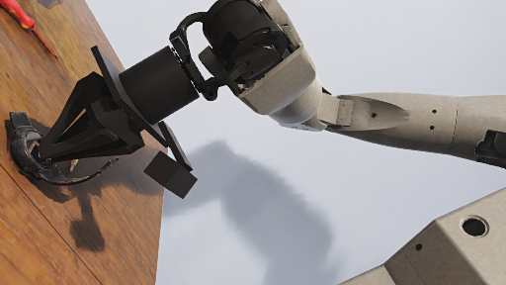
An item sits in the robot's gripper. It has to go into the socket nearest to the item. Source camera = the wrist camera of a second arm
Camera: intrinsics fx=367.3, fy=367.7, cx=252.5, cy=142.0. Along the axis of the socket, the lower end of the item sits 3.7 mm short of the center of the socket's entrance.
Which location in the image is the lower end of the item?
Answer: (43, 153)
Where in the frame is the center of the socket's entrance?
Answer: (40, 150)
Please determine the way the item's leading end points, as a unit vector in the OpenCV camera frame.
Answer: [-0.95, 0.31, 0.06]
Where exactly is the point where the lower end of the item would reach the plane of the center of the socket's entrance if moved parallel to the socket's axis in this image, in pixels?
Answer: (39, 155)
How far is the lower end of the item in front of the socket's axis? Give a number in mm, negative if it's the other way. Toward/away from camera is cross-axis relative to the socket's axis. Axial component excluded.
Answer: 5.9
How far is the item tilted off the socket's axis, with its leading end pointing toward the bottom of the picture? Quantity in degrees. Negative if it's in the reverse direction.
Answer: -6
